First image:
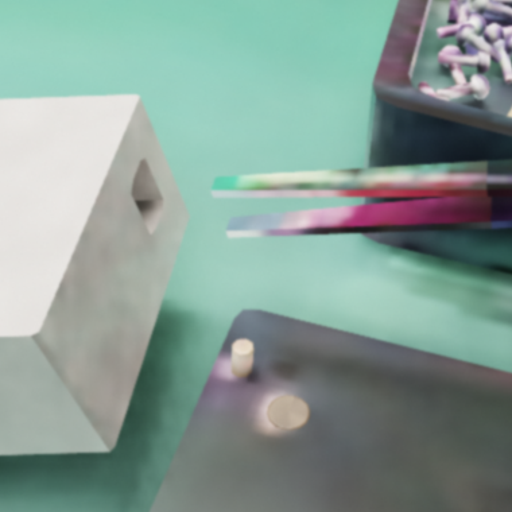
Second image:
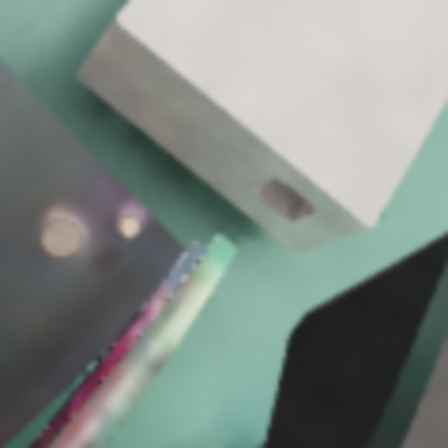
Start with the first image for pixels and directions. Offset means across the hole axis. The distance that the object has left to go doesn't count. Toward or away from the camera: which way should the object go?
Away from the camera
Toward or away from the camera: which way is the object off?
Toward the camera
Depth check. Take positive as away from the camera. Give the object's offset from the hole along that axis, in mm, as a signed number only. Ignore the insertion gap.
-5
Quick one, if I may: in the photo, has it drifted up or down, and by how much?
Down, 2 mm
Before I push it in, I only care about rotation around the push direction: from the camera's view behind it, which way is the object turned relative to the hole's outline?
Clockwise
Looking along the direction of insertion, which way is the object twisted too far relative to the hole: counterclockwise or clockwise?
clockwise
